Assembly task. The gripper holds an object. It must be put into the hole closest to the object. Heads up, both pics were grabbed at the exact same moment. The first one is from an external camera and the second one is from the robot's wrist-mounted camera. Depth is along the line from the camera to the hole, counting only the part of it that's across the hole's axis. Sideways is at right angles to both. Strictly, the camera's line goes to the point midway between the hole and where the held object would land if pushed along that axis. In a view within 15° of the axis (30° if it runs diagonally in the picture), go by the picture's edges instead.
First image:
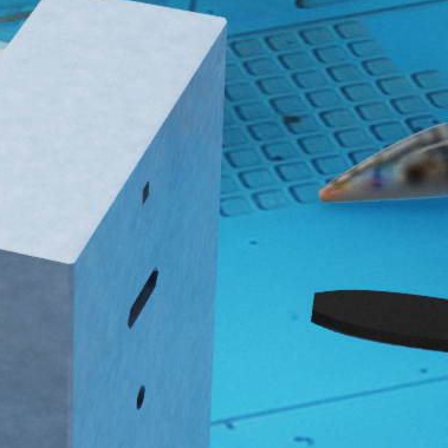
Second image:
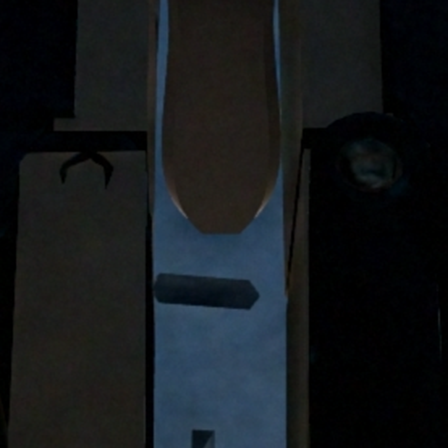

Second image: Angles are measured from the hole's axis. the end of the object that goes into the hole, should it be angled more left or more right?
left

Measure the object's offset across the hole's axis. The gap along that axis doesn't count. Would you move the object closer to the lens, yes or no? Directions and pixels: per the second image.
No

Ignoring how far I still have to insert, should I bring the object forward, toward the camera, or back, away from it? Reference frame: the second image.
I should bring it back.

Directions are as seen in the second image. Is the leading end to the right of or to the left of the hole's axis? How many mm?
1.9 mm left

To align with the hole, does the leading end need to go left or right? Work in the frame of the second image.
Right
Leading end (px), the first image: (312, 307)
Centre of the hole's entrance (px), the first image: (143, 297)
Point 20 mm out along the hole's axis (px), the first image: (277, 326)
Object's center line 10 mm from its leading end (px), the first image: (383, 317)
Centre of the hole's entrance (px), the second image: (204, 291)
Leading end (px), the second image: (220, 225)
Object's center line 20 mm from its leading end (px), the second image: (221, 130)
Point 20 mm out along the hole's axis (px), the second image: (241, 223)
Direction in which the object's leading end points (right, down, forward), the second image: [-0.04, 0.60, 0.80]
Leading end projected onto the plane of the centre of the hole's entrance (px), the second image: (177, 307)
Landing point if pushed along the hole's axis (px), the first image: (150, 272)
